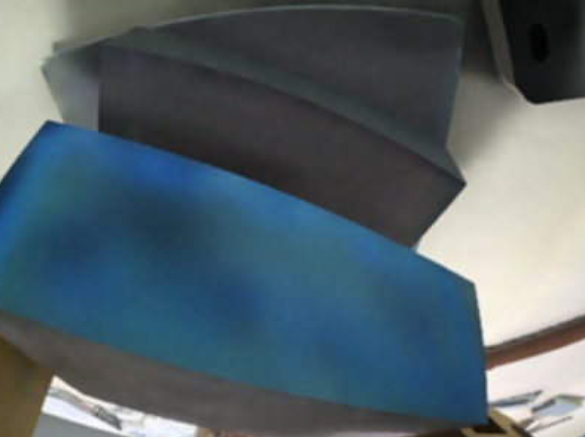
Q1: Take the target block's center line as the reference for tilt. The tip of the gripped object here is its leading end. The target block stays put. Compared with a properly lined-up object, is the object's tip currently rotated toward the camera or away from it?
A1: The tip is rotated 8° toward the camera.

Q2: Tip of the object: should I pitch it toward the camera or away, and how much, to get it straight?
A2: Away, 8°
